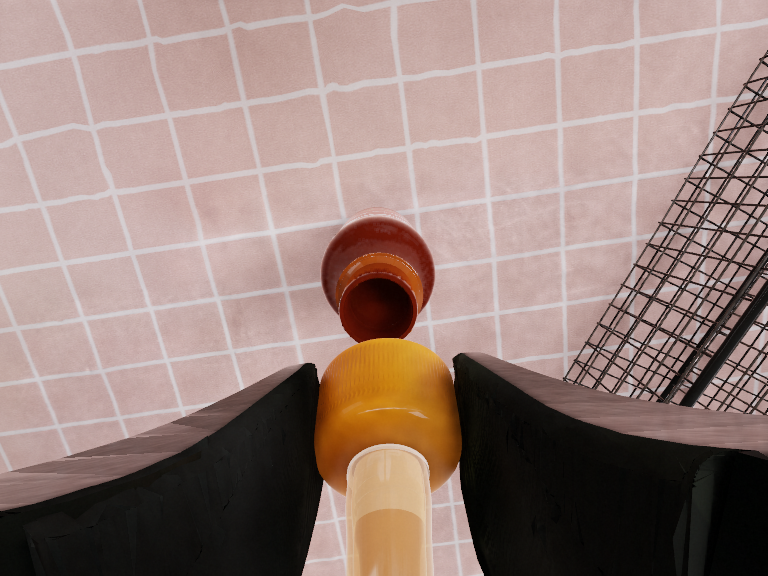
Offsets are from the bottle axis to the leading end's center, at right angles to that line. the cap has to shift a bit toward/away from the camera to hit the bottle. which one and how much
toward, 10.5 mm

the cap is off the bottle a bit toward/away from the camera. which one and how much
away, 10.5 mm

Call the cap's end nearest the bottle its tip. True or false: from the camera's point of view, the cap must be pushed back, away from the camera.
False

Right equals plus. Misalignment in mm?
1.7 mm

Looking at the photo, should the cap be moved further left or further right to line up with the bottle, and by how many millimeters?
Further left, 1.7 mm

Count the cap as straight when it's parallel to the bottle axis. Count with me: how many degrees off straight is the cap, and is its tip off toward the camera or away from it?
13 degrees, toward the camera.

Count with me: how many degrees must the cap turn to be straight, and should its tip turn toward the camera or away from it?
13 degrees, away from the camera.
